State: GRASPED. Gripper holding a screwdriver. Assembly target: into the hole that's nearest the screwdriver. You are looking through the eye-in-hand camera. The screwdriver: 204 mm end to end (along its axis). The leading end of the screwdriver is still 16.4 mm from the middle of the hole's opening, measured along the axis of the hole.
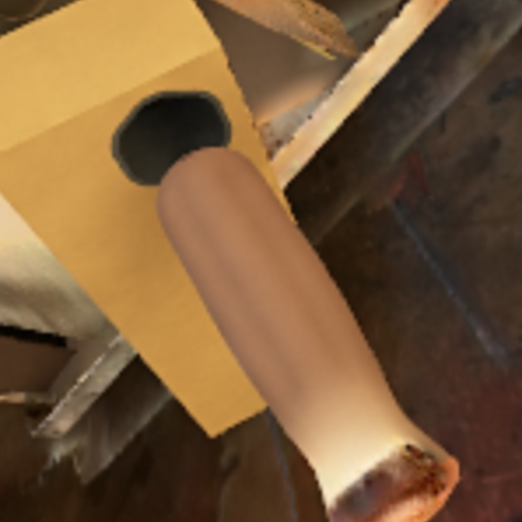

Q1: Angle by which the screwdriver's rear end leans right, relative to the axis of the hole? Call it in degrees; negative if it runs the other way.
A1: 6
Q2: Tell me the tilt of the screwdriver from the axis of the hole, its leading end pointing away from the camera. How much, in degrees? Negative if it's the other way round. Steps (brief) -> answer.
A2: If it were straight, the screwdriver would be seen about 43° from end-on
It's seen about 60° from end-on
Its rear end leans 60 - 43 = 17° farther from the camera, so its leading end points closer to the camera
Answer: -17
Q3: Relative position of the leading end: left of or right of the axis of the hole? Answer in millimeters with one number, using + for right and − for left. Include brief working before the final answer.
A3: Leading end at [193, 170], hole at [173, 139]
Gap along the axis ≈ 16.4 mm
Pushed straight in, it lands at [177, 136]
Its miss has a component of 5.5 px right
Scale that way ≈ 3.38 px/mm
Offset = 5.5 / 3.38 = 1.6 mm
Answer: 1.6
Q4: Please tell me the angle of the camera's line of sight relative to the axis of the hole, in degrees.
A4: 40°
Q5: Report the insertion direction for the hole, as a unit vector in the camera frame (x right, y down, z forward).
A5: [-0.38, -0.59, 0.71]
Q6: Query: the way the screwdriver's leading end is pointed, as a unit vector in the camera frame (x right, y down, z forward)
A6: [-0.52, -0.72, 0.47]
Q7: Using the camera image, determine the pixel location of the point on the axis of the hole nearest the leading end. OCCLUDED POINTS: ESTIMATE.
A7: [188, 174]
